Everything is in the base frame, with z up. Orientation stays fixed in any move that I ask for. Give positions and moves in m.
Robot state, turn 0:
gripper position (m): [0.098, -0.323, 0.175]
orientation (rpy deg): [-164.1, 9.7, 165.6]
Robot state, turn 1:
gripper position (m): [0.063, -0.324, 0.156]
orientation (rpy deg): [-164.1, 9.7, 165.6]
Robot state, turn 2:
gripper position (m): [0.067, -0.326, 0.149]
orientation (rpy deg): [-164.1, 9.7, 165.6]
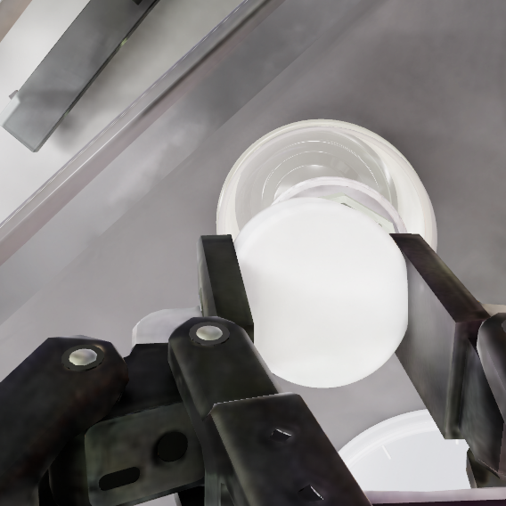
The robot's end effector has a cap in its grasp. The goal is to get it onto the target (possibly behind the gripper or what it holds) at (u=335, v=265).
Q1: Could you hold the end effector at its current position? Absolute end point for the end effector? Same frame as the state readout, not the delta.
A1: [0.067, -0.326, 0.149]
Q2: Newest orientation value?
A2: [-164.1, 9.7, 165.6]
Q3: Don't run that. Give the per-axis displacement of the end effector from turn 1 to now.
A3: [0.004, -0.002, -0.007]
